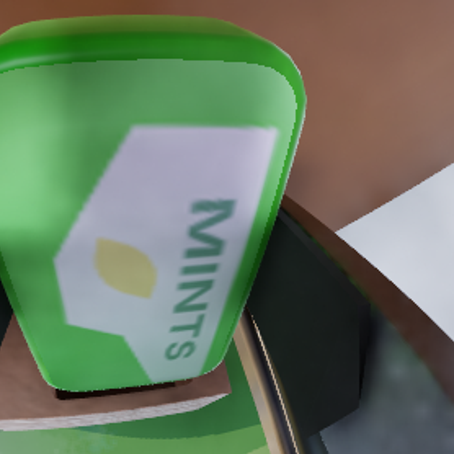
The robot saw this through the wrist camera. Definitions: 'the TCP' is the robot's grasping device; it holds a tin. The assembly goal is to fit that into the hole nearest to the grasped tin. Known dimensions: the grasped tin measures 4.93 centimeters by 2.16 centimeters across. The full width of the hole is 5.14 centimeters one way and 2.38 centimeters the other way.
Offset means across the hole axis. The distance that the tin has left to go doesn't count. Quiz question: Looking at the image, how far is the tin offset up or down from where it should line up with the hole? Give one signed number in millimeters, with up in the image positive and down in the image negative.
-4.7 mm

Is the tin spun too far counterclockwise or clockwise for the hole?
Clockwise

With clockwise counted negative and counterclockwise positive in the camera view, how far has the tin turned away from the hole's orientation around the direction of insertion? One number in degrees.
-2.2°

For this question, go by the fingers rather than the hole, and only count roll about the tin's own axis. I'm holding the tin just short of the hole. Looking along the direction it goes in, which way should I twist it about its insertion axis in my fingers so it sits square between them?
Clockwise

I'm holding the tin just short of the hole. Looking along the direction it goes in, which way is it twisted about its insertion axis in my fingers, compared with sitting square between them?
Counterclockwise

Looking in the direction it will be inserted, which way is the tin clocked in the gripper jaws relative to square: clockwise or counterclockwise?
Counterclockwise

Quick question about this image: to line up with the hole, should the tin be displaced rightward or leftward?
It should be displaced leftward.

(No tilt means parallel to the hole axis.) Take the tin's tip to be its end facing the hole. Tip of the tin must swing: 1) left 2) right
1

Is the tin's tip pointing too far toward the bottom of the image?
Yes
